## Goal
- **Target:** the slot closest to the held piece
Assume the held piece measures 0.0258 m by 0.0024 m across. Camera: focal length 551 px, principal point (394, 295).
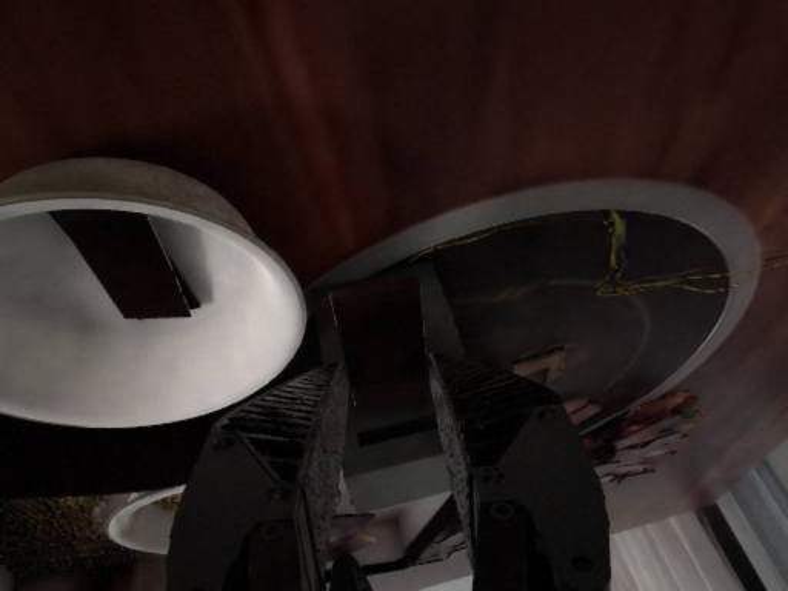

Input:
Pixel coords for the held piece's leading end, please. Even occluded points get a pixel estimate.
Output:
(392, 401)

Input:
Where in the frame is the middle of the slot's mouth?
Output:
(398, 430)

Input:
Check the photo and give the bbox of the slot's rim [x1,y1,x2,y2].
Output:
[356, 413, 441, 447]

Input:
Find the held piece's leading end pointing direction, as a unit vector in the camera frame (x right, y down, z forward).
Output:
[0.08, 0.71, 0.70]

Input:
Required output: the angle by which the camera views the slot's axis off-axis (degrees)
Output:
24 degrees

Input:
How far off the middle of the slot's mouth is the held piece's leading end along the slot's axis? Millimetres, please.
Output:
2.7 mm

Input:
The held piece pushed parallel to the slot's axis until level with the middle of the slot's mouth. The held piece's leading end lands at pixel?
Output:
(393, 405)

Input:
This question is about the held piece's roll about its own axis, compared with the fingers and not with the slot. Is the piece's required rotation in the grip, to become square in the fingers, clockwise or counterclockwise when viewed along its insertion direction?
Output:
Clockwise

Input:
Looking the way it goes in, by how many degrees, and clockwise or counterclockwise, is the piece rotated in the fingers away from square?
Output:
It's rotated 7° counterclockwise away from square.

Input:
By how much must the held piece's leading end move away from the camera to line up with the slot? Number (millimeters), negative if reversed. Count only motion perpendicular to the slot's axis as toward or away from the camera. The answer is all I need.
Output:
-9.4

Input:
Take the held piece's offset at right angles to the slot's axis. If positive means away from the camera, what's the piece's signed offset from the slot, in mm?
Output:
+9.4 mm

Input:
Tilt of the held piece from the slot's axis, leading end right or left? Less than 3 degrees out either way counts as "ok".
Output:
ok

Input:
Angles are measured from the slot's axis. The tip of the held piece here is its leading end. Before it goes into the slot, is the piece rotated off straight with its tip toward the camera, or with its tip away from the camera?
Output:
It's rotated with its tip toward the camera.

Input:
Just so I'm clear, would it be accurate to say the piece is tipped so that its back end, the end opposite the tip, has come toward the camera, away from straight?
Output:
No

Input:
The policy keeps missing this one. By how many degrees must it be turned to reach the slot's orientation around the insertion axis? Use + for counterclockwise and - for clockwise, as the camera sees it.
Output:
3°

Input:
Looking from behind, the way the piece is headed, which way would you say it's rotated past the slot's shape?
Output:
Clockwise.
